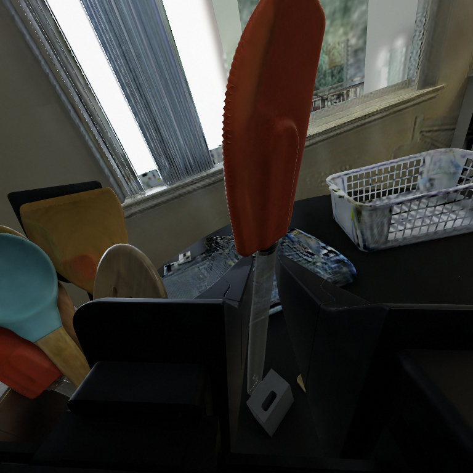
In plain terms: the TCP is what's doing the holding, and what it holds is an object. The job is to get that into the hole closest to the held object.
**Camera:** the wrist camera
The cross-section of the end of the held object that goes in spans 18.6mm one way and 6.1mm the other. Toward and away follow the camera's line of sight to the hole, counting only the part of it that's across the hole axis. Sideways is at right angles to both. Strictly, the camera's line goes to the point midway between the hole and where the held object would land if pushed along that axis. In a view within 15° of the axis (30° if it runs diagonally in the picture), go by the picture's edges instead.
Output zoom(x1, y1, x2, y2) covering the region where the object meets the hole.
zoom(220, 340, 320, 440)
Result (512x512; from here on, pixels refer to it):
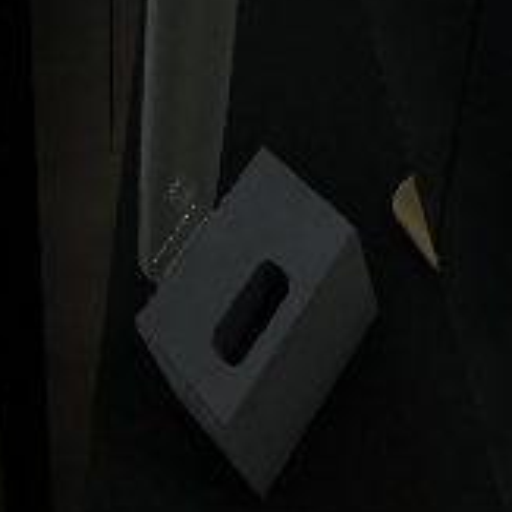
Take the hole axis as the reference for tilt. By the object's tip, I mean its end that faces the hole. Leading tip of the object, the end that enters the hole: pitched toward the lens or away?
Away
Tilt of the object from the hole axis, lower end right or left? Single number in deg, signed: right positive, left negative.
-12
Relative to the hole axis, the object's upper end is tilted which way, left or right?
Right
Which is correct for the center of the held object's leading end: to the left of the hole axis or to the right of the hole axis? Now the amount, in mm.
Left, 7.2 mm
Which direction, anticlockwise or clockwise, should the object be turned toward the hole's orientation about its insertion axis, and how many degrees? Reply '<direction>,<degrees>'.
clockwise,4
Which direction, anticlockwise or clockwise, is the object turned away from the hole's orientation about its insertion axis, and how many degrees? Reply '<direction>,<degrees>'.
anticlockwise,4
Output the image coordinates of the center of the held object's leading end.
[177, 238]
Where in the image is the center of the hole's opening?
[251, 311]
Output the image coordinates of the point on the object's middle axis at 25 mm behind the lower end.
[181, 180]
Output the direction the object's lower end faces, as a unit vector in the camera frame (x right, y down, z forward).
[0.02, 0.83, 0.56]
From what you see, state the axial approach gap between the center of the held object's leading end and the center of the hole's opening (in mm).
36.4 mm
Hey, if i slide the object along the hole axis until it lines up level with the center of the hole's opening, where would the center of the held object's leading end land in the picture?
[214, 316]
